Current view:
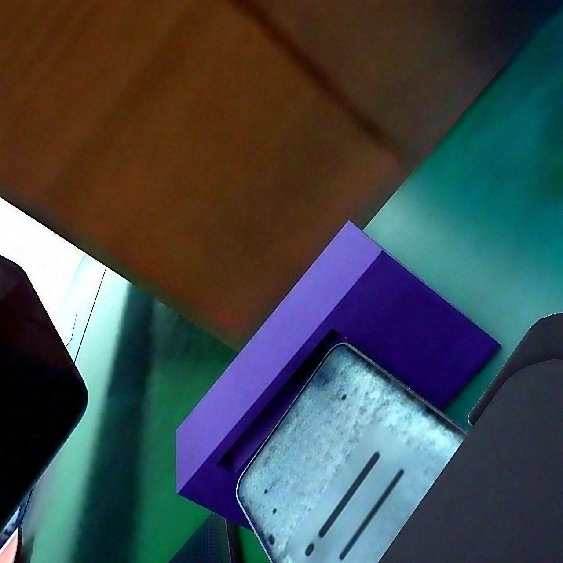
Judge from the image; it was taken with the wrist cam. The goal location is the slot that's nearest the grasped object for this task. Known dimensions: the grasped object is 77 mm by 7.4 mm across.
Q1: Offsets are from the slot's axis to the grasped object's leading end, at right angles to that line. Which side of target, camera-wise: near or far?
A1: Far.

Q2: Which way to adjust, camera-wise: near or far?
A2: Near.

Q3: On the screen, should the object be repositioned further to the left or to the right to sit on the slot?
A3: It should be repositioned further to the left.

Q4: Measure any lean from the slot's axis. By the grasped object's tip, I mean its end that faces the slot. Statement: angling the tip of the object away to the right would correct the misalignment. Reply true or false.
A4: true

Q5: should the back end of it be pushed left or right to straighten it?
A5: left

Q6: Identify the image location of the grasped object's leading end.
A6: (290, 415)

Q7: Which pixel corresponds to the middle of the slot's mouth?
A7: (281, 403)

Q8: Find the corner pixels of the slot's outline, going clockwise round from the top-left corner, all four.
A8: (331, 327), (349, 340), (233, 474), (215, 464)

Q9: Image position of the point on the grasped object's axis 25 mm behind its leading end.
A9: (317, 447)

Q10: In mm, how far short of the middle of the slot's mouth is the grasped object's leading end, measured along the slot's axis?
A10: 9 mm

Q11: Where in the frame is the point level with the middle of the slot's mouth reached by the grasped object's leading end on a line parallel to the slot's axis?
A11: (287, 404)
